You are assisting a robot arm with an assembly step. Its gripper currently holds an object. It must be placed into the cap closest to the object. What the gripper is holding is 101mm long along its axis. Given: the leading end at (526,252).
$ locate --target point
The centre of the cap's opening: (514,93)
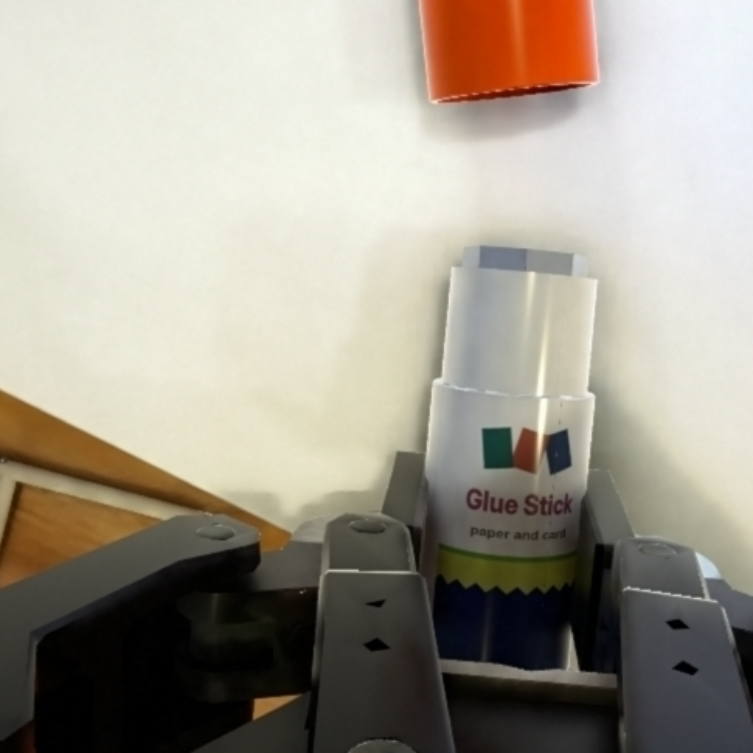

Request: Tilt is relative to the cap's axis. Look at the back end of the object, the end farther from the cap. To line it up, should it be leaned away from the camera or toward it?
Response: Away
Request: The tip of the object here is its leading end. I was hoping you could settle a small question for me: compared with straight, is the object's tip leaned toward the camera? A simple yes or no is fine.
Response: No
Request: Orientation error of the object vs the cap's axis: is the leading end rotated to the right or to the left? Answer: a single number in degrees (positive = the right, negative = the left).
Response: 11
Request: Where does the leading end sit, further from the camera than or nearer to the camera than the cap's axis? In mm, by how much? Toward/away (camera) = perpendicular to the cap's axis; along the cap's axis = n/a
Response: Hard to tell from this view: probably between 20.0 mm nearer and 2.0 mm further. I'd look again from closer, or from another side.
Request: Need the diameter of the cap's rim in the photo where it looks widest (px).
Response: 157
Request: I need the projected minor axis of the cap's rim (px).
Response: 8
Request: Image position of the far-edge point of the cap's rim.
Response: (514,96)
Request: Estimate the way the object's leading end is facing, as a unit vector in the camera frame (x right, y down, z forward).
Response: [0.09, -0.99, -0.05]
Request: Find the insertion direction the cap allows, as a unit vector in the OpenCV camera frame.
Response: [-0.11, -0.97, -0.21]
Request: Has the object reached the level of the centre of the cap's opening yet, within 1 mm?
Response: no
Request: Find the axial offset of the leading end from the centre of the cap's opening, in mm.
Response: 25.9
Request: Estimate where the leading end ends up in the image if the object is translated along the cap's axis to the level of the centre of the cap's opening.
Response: (511,93)
